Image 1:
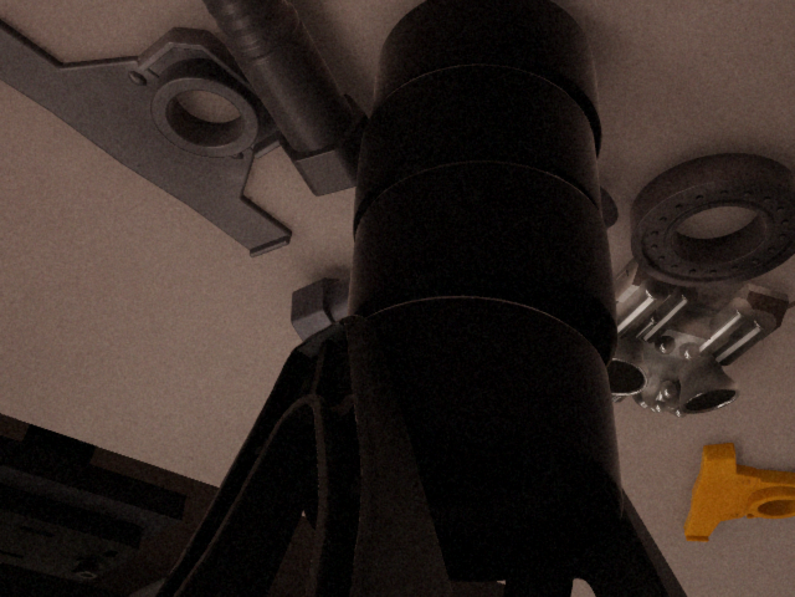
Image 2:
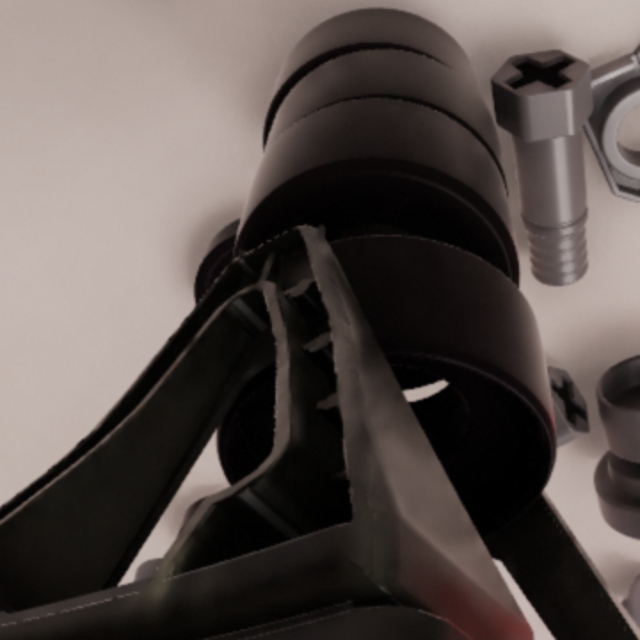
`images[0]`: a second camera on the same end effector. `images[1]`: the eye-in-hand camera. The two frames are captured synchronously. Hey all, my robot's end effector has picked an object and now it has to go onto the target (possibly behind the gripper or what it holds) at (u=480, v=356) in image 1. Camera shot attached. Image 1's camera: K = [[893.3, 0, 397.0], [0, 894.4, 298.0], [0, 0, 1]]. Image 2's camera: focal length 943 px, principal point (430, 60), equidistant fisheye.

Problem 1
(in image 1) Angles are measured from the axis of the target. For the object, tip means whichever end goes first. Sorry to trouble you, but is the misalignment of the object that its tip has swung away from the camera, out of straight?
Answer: Yes
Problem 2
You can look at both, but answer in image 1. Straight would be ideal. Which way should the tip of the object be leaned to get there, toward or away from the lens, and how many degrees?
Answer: Toward the lens, 4.8°
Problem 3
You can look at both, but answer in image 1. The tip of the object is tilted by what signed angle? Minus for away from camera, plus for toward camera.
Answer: -4.8°
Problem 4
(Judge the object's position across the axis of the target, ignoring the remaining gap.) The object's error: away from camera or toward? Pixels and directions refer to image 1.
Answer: Toward the camera.
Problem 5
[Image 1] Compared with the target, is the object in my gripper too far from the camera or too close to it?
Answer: It's too close to the camera.
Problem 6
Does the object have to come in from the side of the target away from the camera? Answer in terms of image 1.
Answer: No
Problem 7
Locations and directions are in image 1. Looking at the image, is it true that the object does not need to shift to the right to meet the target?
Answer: No
